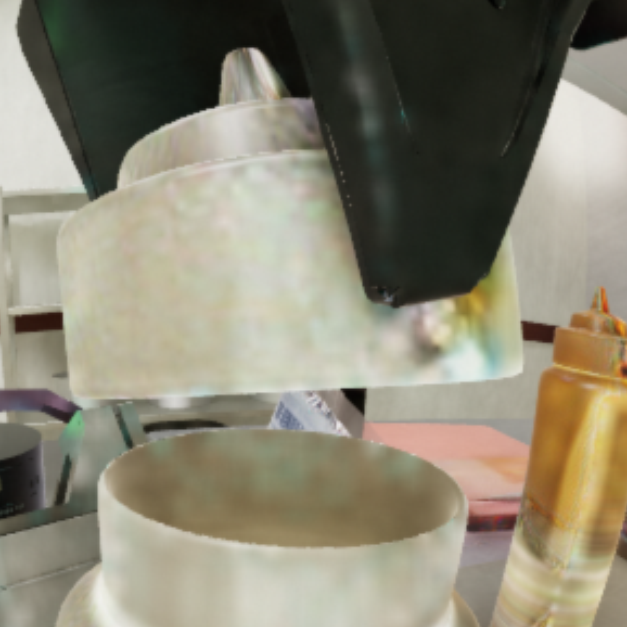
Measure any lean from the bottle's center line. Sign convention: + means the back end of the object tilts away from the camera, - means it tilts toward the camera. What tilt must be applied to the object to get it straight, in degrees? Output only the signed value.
-5

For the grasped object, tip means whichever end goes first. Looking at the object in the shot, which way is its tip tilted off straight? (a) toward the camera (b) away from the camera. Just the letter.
a

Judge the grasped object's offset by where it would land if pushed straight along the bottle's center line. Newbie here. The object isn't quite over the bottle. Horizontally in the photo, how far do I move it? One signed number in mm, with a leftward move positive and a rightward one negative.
+1.2 mm

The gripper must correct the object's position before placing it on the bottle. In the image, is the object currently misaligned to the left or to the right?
To the right

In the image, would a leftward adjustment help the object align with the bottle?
Yes

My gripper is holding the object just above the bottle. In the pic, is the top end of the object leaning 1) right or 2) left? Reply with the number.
2

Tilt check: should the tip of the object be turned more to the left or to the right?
left

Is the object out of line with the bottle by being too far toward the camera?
Yes
